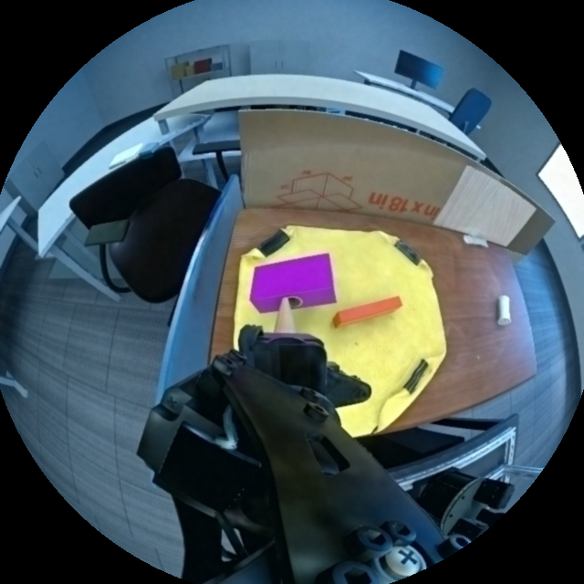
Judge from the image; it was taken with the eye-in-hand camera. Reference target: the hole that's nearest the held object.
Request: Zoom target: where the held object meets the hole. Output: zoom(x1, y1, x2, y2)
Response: zoom(240, 260, 340, 360)
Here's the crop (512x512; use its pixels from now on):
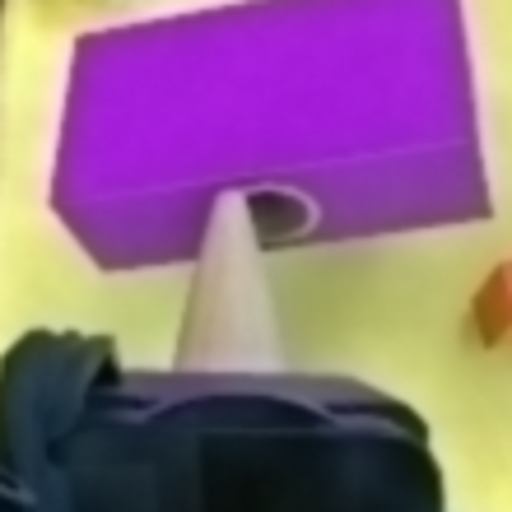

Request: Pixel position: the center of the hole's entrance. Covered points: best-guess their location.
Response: [268, 214]

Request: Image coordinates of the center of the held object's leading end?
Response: [230, 189]

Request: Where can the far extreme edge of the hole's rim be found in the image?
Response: [267, 237]

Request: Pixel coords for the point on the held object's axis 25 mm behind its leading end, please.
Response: [226, 333]

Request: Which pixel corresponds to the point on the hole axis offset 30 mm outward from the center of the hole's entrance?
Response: [266, 367]

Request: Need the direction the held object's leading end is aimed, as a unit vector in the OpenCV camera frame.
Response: [0.02, -0.95, 0.32]

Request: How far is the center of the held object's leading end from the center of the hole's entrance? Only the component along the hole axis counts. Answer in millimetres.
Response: 0.2 mm

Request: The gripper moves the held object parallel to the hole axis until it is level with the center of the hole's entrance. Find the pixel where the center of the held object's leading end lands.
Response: [231, 188]

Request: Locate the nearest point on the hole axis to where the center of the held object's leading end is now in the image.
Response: [268, 215]

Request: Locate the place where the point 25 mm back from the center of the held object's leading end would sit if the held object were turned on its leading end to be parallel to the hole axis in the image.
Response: [225, 318]

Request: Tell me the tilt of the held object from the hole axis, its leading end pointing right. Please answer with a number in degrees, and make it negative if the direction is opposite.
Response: 0.1

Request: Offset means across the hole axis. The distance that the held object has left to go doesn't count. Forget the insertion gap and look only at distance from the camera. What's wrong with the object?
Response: Too close to the camera.

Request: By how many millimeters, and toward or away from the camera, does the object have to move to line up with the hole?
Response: 7.9 mm away from the camera.

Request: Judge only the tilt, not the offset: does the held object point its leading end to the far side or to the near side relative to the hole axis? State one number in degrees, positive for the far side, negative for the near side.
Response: -17.5

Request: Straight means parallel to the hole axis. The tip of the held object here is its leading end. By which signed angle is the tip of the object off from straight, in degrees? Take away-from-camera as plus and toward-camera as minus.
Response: -17.5°

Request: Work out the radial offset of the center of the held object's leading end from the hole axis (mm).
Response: 10.4 mm
